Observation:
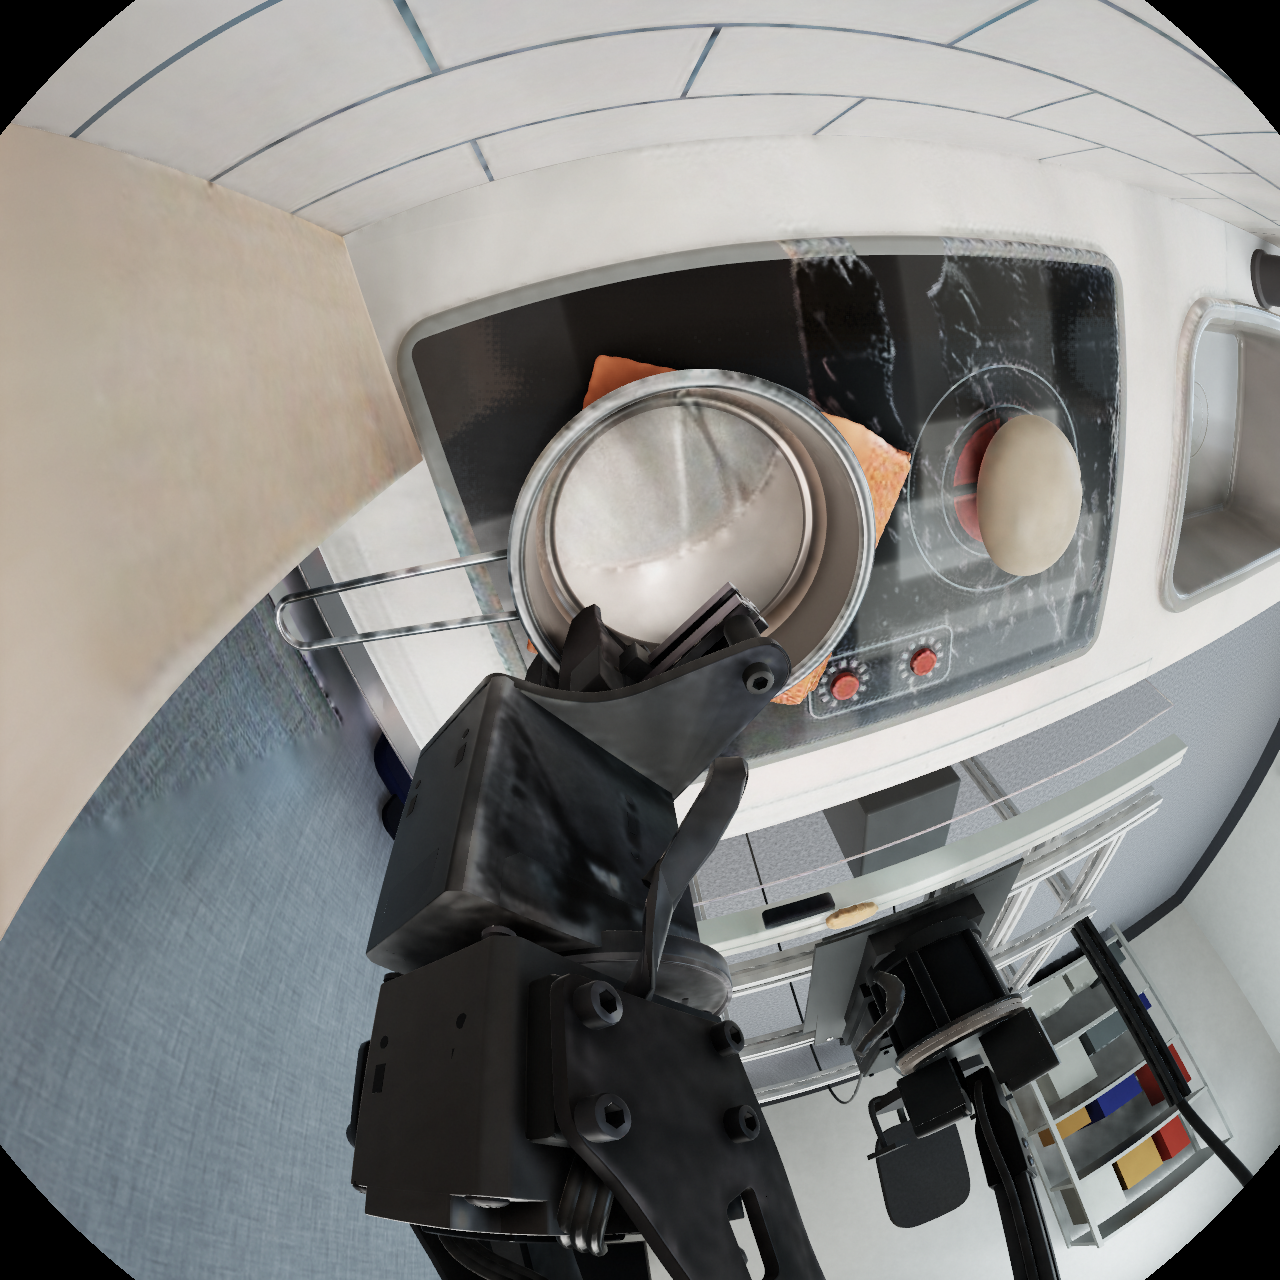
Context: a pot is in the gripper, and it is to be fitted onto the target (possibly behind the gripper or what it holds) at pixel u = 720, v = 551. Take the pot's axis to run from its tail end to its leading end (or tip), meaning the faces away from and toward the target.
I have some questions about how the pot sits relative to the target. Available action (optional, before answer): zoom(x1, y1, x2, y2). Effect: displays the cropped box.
zoom(320, 150, 1000, 830)
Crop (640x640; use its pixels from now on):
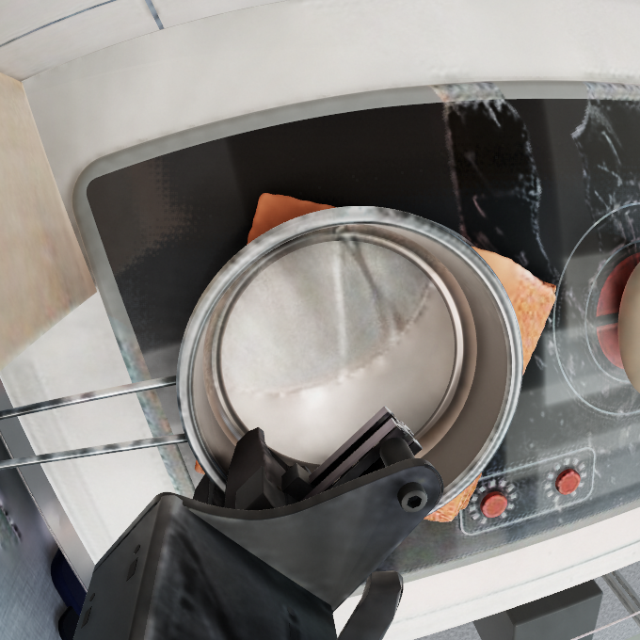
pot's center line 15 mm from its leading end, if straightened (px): (351, 375)
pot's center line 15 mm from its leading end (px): (351, 375)
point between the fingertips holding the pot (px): (251, 472)
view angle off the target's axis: 25.1 degrees
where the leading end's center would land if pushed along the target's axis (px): (340, 357)
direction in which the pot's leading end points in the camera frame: [-0.11, -0.48, 0.87]
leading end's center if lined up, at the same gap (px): (378, 380)
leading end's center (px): (342, 359)
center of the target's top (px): (377, 378)
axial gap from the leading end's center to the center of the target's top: 2.4 mm
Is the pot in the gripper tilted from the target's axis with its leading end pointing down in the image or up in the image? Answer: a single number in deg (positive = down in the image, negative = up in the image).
0.7
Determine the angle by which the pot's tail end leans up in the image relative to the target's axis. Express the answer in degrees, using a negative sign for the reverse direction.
0.7
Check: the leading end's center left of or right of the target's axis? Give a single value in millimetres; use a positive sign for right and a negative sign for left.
-12.7
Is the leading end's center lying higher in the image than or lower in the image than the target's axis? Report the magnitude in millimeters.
7.6 mm higher
